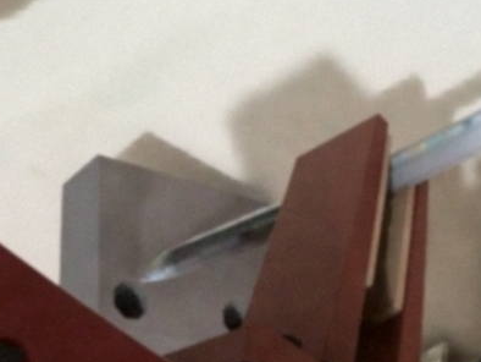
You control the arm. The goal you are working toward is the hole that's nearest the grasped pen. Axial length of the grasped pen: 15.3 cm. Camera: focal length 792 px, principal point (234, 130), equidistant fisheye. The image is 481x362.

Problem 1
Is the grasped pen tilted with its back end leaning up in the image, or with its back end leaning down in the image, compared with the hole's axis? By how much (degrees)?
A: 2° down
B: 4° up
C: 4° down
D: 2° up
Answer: C

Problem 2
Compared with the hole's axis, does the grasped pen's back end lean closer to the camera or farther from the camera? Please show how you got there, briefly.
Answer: If it were straight, the grasped pen would be seen about 38° from end-on
It's seen about 41° from end-on
Its back end leans 41 - 38 = 3° farther from the camera, so its leading end points closer to the camera
So: farther

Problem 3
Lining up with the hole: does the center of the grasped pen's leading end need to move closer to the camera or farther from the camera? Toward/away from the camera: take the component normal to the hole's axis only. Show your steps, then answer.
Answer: Leading end at (138, 279), hole at (130, 300)
Gap along the axis ≈ 3.6 mm
Pushed straight in, it lands at (132, 283)
Its miss has a component of 9.6 px farther from the camera
Scale that way ≈ 2.88 px/mm
Offset = 9.6 / 2.88 = 3.3 mm
So: closer
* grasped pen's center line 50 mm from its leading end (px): (267, 219)
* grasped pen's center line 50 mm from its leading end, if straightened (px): (254, 211)
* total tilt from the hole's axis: 5°
